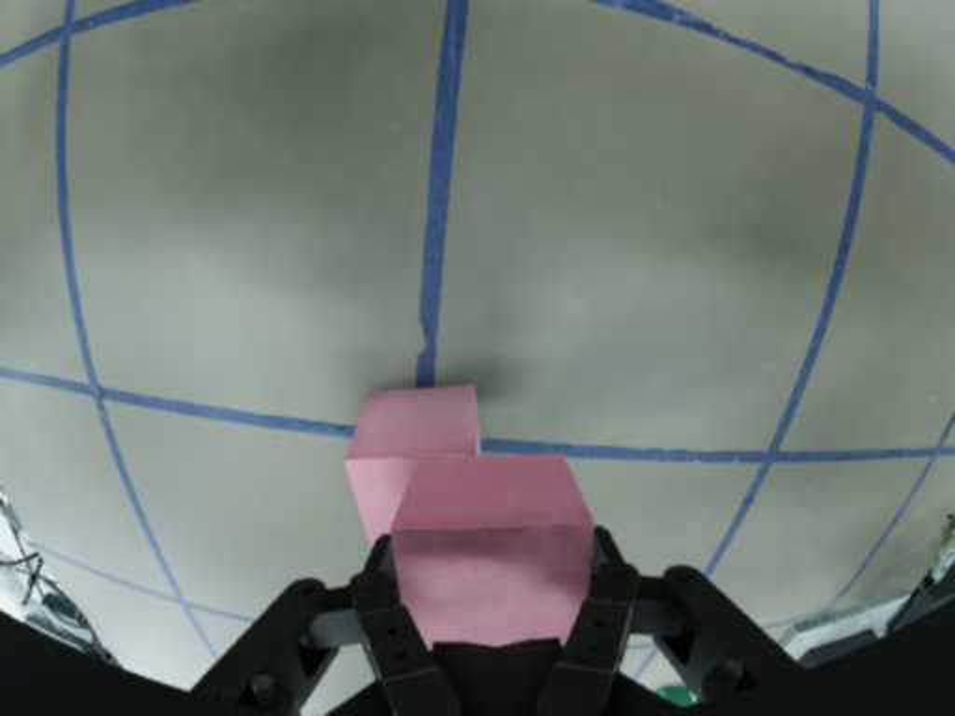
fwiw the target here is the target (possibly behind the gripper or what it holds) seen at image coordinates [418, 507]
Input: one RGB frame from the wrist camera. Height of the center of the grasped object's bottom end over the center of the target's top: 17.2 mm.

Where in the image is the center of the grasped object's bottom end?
(491, 518)

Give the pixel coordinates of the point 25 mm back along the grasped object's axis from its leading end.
(493, 550)

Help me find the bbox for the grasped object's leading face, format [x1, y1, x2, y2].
[416, 452, 563, 574]

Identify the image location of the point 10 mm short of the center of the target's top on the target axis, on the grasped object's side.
(415, 522)

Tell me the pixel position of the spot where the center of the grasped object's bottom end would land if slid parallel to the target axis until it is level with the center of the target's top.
(490, 491)

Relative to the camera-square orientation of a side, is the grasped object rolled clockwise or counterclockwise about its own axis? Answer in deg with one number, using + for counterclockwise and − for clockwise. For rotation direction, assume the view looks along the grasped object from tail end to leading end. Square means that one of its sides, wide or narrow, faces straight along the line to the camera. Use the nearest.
-0.1

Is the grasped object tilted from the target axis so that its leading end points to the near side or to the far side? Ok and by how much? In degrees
16.3° to the far side

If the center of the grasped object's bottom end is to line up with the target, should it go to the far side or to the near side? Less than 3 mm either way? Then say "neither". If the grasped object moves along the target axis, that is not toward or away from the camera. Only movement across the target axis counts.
Far side

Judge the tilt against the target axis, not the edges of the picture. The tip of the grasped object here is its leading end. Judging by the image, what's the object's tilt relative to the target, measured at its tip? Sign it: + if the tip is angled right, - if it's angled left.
2.3°

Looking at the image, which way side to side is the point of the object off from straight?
Right
